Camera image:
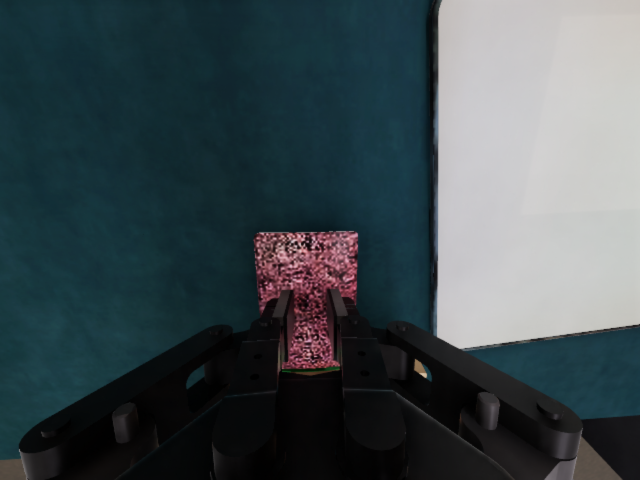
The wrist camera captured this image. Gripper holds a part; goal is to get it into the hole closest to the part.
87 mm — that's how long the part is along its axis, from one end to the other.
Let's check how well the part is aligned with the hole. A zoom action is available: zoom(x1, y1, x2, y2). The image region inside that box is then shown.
zoom(200, 210, 390, 400)
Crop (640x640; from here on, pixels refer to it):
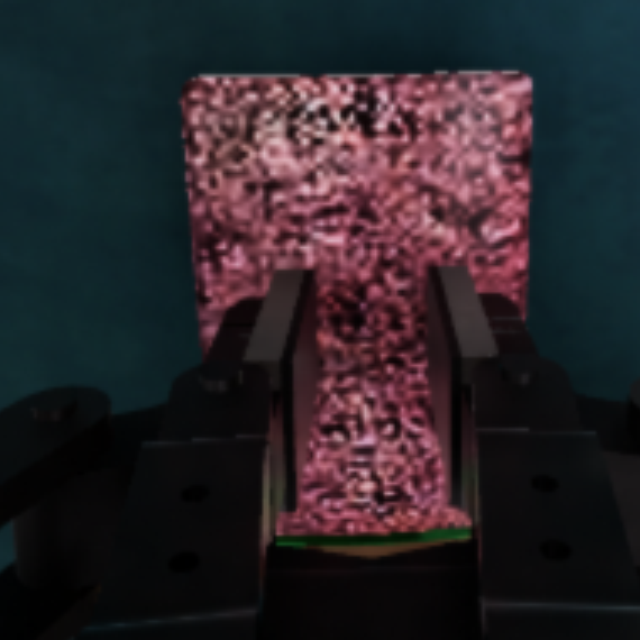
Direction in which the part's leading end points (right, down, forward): [0.01, 0.96, 0.27]
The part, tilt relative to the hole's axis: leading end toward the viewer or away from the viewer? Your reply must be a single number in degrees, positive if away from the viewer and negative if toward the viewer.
-3.5
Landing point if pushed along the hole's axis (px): [368, 532]
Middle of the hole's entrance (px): [365, 535]
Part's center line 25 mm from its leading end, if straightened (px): [366, 418]
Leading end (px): [368, 529]
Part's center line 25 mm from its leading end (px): [365, 413]
